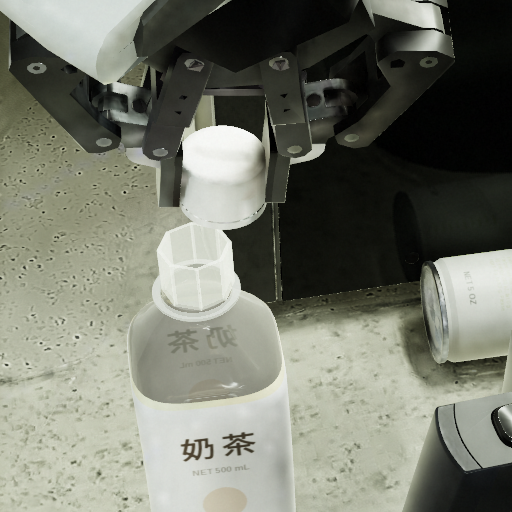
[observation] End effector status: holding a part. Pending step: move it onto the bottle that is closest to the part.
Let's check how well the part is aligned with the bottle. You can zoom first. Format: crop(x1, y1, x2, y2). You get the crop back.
crop(70, 80, 300, 310)
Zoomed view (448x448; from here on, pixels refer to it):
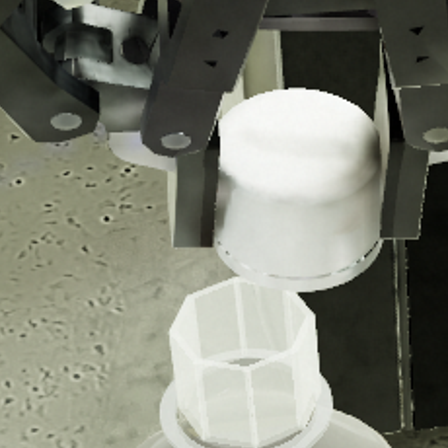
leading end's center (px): (297,234)
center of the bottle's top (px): (242,322)
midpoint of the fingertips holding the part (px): (291,201)
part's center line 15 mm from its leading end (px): (296,172)
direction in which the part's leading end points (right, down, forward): [-0.01, 0.72, 0.70]
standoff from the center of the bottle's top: 8.7 mm
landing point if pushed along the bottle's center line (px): (300,270)
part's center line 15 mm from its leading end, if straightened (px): (292,170)
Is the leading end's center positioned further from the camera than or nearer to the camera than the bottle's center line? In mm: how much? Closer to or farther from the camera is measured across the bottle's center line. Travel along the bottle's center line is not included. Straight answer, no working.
13.3 mm further
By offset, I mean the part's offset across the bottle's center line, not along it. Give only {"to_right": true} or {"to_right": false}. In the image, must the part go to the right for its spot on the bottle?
{"to_right": false}
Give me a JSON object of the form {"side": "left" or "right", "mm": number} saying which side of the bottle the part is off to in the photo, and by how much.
{"side": "right", "mm": 11.4}
